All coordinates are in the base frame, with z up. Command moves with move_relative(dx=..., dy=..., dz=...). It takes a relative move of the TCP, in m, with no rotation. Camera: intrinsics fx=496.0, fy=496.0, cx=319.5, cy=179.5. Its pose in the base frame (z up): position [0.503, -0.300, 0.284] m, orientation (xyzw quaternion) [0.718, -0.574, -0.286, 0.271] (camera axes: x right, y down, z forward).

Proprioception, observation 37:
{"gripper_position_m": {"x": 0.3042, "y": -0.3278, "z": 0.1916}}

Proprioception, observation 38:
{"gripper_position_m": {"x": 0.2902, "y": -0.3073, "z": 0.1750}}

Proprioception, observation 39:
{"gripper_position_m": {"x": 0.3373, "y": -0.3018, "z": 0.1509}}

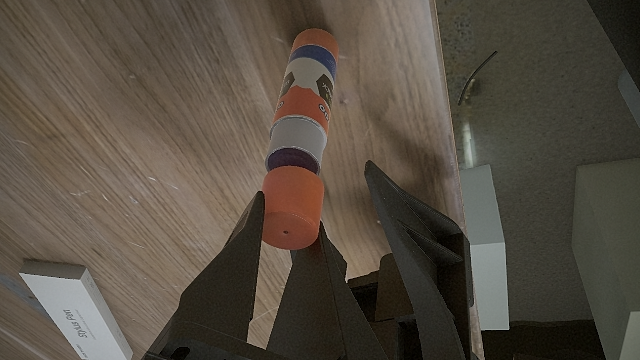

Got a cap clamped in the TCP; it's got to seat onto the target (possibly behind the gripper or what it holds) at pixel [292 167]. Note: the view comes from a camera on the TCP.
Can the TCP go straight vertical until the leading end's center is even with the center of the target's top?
move_relative(dx=0.0000, dy=0.0000, dz=-0.0066)
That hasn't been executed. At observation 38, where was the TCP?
{"x": 0.2902, "y": -0.3073, "z": 0.1750}
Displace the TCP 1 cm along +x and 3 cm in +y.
move_relative(dx=0.0100, dy=0.0300, dz=0.0000)
